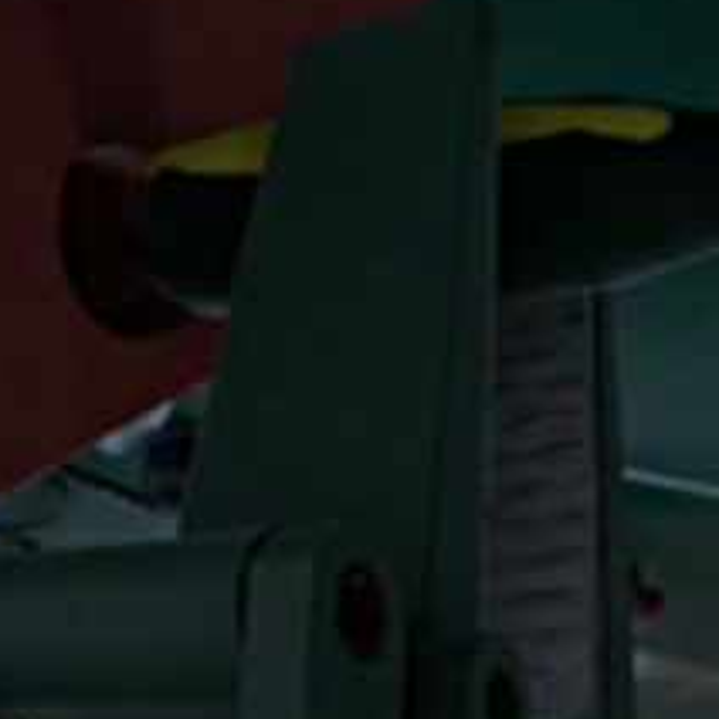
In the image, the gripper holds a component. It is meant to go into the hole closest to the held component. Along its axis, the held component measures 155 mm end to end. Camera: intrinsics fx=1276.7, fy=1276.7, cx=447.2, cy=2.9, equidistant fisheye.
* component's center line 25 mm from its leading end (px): (307, 217)

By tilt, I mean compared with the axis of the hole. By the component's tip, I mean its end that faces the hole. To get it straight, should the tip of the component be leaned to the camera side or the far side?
Lean it 4° to the far side.
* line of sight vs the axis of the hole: 46 degrees
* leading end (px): (146, 228)
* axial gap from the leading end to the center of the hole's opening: 1 mm
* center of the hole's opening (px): (130, 243)
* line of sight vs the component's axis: 51 degrees

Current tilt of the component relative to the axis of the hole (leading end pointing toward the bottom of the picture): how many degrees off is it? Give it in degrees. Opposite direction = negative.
-5

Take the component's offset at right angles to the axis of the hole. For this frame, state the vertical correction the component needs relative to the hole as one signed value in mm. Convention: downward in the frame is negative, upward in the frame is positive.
-2 mm

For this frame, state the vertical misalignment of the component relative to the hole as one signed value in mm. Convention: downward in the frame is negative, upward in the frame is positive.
+2 mm
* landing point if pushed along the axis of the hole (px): (140, 229)
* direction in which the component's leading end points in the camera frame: [-0.90, 0.14, 0.42]
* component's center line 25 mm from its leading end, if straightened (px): (296, 201)
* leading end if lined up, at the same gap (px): (136, 242)

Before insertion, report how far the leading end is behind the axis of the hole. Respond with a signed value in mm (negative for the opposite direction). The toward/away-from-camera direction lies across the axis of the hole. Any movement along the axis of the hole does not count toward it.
2

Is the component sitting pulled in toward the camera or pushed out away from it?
Pushed out away from the camera, 2 mm.
